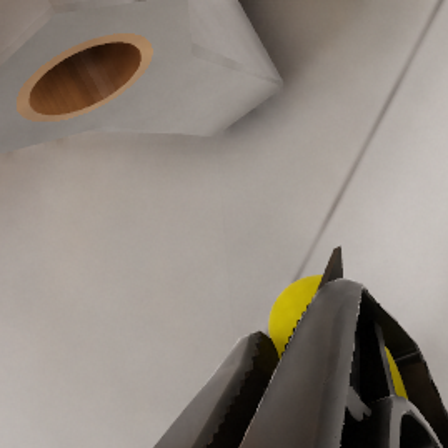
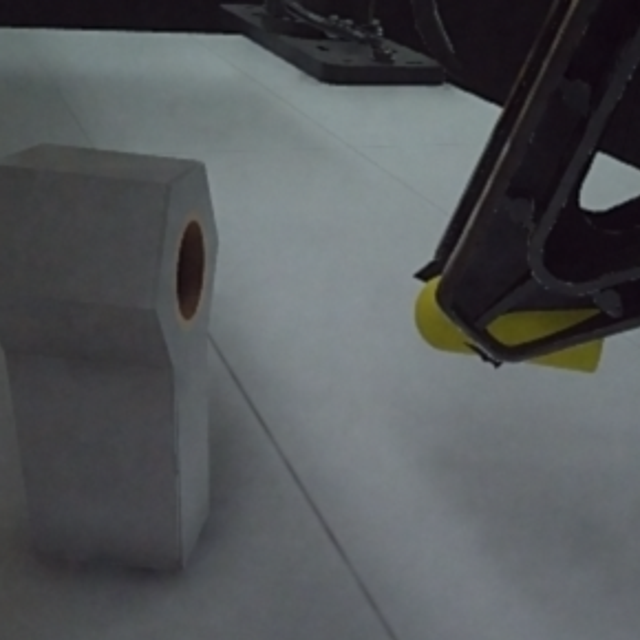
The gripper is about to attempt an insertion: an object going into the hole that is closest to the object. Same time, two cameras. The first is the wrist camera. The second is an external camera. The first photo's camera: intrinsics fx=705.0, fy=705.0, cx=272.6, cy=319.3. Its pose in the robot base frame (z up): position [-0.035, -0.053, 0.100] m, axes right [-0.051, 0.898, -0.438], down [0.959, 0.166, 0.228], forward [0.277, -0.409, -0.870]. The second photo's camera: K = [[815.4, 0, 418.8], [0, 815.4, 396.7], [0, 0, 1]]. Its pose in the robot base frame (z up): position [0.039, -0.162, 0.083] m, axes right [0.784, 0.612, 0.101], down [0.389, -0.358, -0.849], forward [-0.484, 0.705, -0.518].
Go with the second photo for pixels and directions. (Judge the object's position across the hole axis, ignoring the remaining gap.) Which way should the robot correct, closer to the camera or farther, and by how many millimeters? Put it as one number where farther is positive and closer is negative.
-9.1 mm
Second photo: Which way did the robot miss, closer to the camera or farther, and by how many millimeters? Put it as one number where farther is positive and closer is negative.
+9.1 mm
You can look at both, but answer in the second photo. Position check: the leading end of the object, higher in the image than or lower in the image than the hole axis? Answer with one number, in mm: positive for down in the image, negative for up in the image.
1.9
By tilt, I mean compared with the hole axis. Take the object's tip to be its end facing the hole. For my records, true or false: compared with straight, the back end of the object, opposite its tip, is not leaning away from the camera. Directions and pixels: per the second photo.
True
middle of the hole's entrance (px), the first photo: (86, 80)
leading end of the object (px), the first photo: (300, 279)
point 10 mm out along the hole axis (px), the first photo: (134, 167)
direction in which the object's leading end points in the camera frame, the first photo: [-0.39, -0.92, 0.03]
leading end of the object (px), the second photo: (414, 310)
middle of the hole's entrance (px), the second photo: (191, 270)
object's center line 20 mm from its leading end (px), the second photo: (563, 322)
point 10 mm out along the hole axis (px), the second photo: (272, 279)
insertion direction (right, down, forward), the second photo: [-0.99, -0.11, -0.02]
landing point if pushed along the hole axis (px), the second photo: (208, 287)
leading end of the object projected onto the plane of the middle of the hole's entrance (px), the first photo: (168, 40)
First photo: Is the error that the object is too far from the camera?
Yes
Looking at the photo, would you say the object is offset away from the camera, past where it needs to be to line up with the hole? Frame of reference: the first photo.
Yes
